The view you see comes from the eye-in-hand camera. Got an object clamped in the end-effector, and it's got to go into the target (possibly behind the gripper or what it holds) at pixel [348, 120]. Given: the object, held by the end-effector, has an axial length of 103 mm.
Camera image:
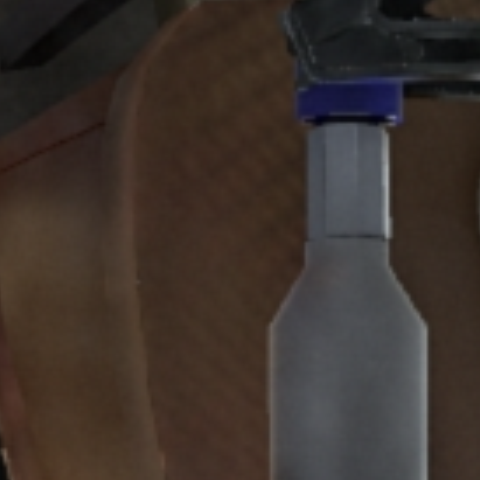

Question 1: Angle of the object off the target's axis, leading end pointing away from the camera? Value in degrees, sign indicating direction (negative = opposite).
8

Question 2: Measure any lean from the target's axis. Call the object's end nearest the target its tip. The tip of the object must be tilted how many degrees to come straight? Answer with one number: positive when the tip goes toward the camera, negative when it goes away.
+8°

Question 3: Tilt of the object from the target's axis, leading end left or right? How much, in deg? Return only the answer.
1° left

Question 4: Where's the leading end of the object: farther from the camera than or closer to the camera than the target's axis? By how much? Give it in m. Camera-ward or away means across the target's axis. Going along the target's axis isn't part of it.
Hard to tell from this view: probably between 0.0070 m closer and 0.0120 m farther. A closer look or another angle would help.
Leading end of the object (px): (347, 133)
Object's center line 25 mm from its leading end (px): (349, 280)
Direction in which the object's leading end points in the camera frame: [-0.01, -1.00, 0.03]
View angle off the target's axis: 83°
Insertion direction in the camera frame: [0.00, -0.99, -0.11]
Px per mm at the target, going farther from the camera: 0.8
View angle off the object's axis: 75°
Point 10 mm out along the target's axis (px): (349, 179)
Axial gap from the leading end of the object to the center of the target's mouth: 0.0020 m
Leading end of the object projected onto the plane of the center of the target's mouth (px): (347, 121)
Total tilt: 8°
